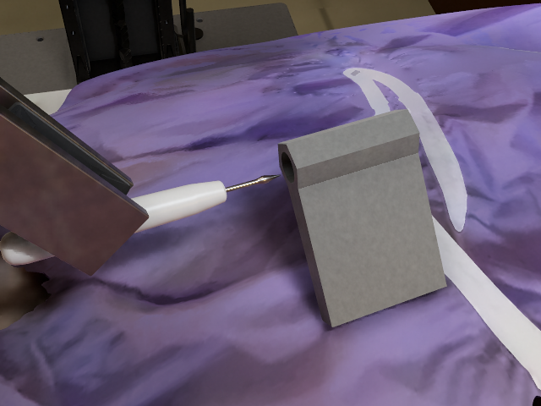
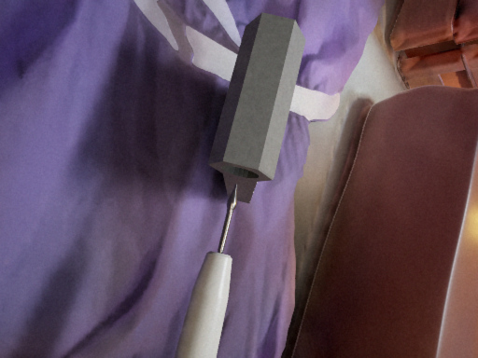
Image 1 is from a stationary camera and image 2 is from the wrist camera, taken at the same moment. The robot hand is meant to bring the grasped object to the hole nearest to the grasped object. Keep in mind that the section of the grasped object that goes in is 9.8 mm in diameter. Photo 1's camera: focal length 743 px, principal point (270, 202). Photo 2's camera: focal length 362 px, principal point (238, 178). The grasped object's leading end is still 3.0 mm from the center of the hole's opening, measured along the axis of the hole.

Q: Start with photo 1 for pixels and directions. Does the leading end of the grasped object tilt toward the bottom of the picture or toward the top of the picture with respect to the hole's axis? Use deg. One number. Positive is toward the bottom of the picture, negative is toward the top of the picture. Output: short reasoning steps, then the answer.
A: Leading end at (280, 175)
50 mm back along its center line: (129, 216)
If it were straight, that would be at (130, 219)
The difference has a component of 3.0 px toward the top of the picture
At about 3.27 px/mm, that's 3.0 / 3.27 = 0.9 mm
Its tail end leans asin(0.9 / 50) = 1° that way, so its leading end points toward the bottom of the picture
=> 1
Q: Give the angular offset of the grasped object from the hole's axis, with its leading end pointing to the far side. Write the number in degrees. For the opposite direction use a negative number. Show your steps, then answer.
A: If it were straight, the grasped object would be seen about 74° from end-on
It's seen about 73° from end-on
Its tail end leans 74 - 73 = 1° to the near side, so its leading end points to the far side
=> 1
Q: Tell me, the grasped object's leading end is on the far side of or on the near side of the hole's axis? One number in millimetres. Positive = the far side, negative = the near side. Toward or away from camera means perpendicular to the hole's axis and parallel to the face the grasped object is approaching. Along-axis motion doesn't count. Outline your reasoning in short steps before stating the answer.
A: Photo 1: leading end at (280, 175), hole at (287, 167)
Photo 2: leading end at (236, 183), hole at (240, 172)
Let g be the gap along the axis, d the offset away from photo 1's camera, and s the offset downward in photo 1
s ≈ 1.6 mm
In photo 1 it looks 3.0 mm out along the axis: 0.96 g + 0.29 d = 3.0
In photo 2 it looks -0.2 mm across the axis (right is positive): -0.98 d + 0.18 s = -0.2
Solving: g = 3.0 mm, d = 0.5 mm
=> 0.5
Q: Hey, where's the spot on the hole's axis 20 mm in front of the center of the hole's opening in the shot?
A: (229, 184)
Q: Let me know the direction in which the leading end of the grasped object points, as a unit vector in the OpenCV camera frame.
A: [0.92, -0.26, 0.28]
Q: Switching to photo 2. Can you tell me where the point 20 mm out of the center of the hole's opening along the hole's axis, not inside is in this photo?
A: (221, 244)
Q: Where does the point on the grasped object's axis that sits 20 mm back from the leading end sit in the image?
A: (219, 255)
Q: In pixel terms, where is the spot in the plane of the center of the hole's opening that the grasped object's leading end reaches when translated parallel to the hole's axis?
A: (239, 173)
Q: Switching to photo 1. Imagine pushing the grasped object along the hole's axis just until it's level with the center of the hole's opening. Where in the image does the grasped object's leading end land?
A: (288, 172)
